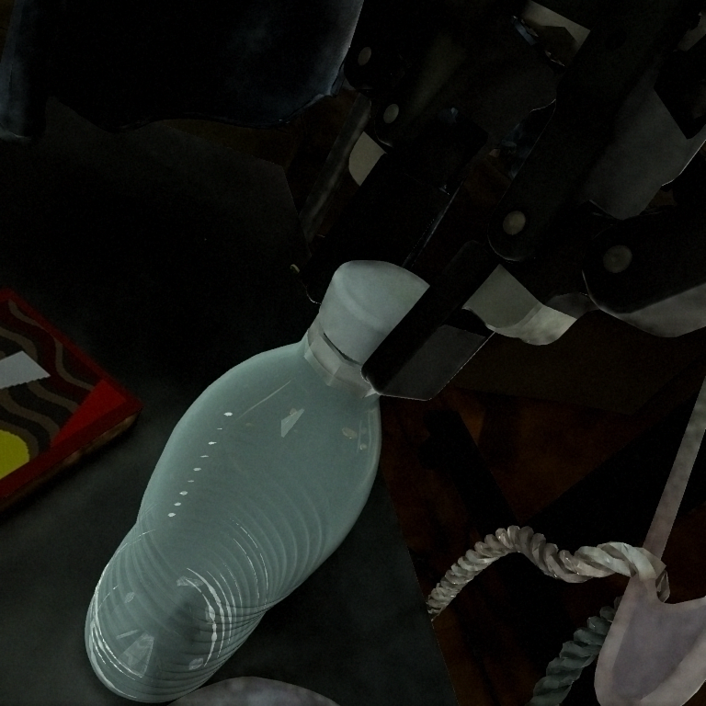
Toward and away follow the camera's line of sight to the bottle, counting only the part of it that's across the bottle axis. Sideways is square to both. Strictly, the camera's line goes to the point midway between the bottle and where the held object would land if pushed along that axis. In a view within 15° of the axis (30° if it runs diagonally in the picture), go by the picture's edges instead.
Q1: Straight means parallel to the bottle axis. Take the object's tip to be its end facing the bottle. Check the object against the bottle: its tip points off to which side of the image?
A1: Right
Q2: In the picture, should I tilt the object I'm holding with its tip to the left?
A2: Yes
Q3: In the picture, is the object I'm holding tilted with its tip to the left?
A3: No
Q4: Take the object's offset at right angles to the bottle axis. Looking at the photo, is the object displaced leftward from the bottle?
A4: No
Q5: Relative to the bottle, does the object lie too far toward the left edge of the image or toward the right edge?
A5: It lies too far toward the right edge.
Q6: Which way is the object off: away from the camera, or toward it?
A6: away
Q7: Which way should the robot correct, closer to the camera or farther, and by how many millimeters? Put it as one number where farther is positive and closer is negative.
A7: -0.9 mm
